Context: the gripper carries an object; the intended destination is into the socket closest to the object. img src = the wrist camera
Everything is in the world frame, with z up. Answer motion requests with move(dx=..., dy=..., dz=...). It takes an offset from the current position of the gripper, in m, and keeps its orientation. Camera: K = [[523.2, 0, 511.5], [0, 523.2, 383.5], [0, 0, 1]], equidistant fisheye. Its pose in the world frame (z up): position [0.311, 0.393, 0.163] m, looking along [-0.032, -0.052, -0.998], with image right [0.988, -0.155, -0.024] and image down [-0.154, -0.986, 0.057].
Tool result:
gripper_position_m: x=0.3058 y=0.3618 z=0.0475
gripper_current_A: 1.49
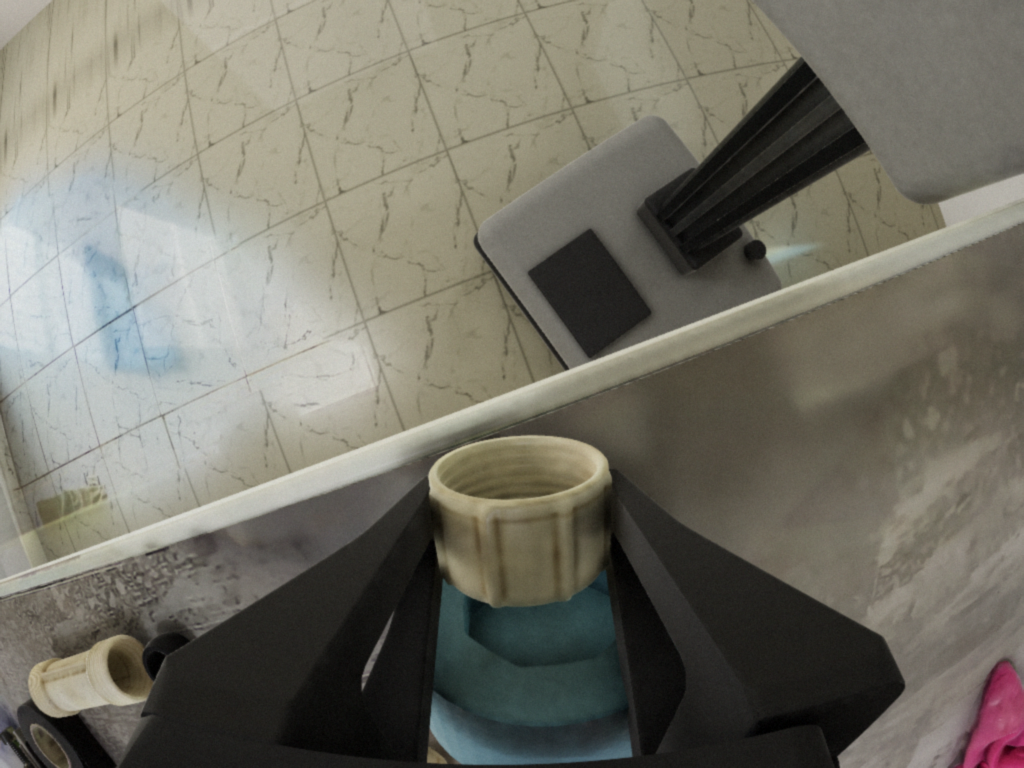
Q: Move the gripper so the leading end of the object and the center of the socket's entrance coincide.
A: move(dx=0.0035, dy=-0.0129, dz=-0.0046)
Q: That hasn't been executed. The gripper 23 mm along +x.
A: move(dx=0.0230, dy=0.0000, dz=0.0000)
